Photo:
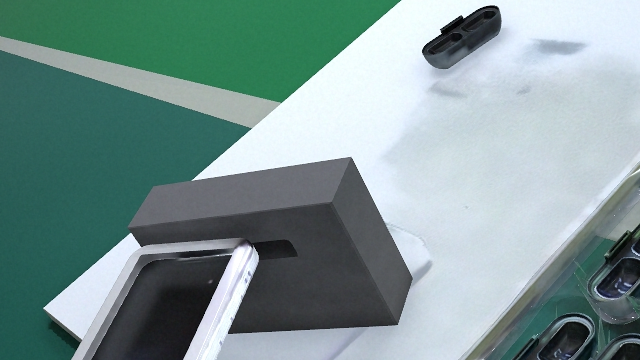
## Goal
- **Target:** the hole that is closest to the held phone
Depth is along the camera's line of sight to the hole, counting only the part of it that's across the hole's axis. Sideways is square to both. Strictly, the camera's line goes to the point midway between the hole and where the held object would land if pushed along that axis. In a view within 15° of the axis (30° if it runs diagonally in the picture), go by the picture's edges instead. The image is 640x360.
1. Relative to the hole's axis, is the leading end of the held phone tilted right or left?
Left
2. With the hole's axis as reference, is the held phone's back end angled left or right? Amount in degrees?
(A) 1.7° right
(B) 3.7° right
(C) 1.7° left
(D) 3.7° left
A
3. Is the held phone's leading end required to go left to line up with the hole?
No
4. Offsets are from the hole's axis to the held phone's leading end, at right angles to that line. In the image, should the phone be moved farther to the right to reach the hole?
Yes
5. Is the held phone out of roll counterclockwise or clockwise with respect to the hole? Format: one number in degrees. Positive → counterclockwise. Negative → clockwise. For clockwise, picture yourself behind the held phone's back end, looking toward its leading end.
-2.9
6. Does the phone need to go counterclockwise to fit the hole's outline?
Yes
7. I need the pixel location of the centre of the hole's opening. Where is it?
x=231, y=254
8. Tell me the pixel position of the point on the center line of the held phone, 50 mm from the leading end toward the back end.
x=162, y=318
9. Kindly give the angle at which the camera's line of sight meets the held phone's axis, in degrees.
53.3°
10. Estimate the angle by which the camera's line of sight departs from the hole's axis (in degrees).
52.3°
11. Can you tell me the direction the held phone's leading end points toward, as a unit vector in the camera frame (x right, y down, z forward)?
[0.28, -0.67, 0.69]
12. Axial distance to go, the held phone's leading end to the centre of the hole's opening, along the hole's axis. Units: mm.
2.7 mm
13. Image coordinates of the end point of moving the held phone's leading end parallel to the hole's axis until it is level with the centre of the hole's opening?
x=200, y=243
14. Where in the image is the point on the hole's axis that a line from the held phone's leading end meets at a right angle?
x=229, y=257
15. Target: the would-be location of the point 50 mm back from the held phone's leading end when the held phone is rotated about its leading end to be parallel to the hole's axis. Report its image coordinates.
x=159, y=317
